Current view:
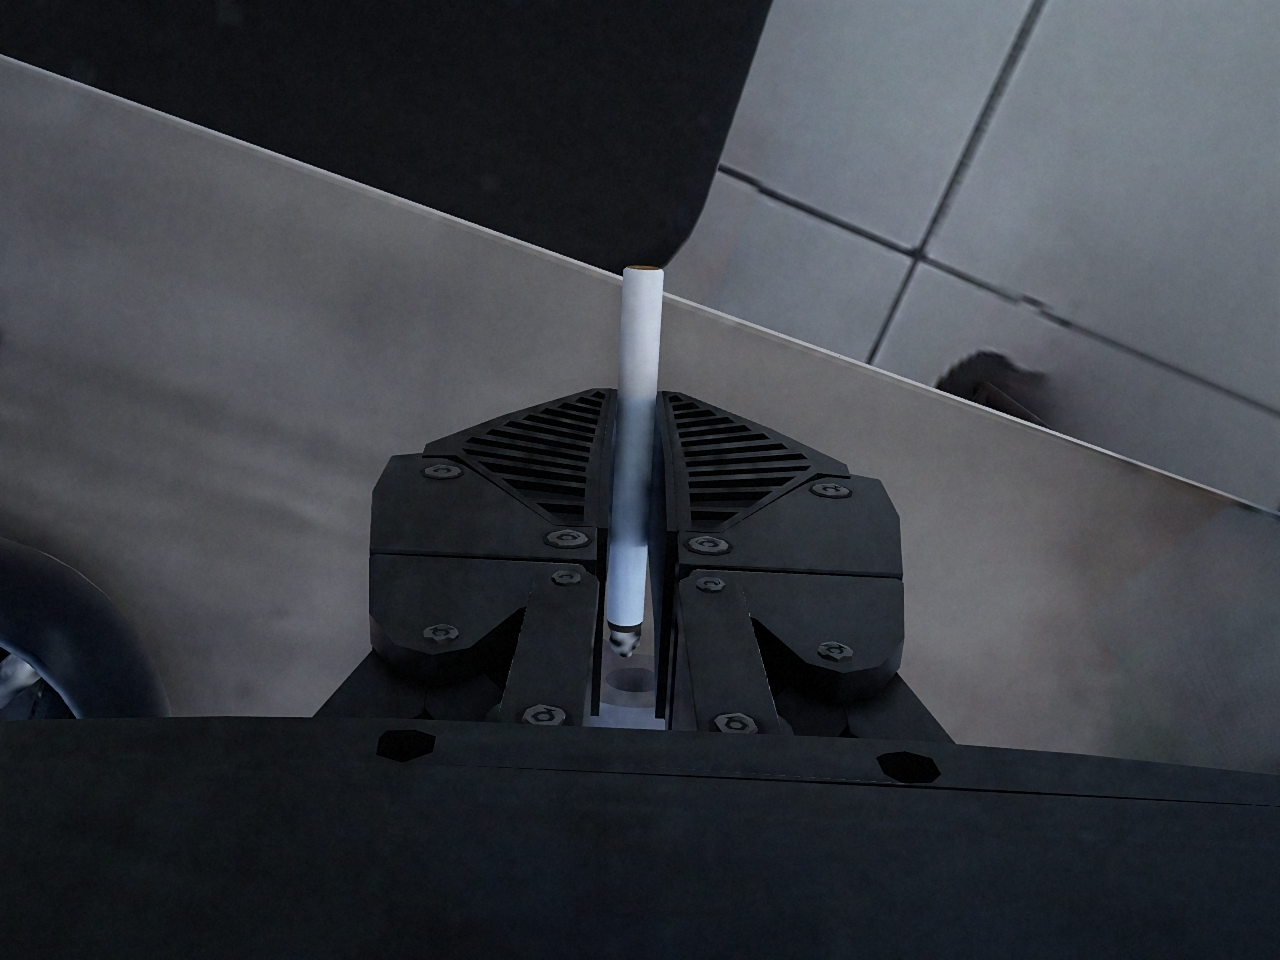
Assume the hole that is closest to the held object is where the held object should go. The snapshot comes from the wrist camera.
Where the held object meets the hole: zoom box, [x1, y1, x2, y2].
[470, 490, 730, 750]
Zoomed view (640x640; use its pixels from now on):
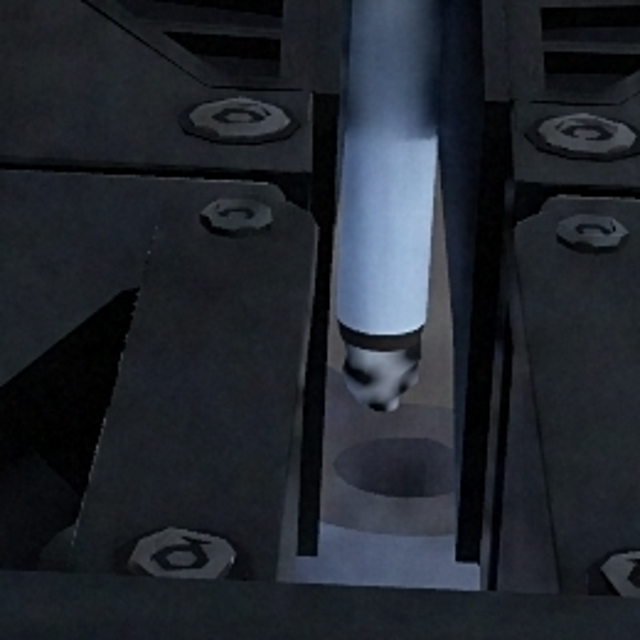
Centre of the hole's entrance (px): (405, 465)
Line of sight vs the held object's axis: 62.8°
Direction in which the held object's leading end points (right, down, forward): [-0.05, 0.95, 0.31]
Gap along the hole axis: 2.7 mm
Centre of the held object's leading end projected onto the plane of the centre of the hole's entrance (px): (374, 439)
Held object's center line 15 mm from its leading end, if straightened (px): (386, 213)
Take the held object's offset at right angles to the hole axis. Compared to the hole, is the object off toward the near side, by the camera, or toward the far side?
Toward the far side, 4.4 mm.
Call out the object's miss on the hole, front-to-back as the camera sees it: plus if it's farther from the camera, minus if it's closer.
+4.4 mm
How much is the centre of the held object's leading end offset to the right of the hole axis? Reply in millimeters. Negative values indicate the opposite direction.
-2.4
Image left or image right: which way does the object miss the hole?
Image left
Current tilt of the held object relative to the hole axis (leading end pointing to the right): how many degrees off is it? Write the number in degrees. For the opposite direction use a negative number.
-0.2
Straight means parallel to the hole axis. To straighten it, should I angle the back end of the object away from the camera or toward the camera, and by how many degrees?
Away from the camera, 4.2 degrees
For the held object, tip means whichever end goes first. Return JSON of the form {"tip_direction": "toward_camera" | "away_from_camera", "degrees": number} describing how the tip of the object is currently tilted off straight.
{"tip_direction": "away_from_camera", "degrees": 4.2}
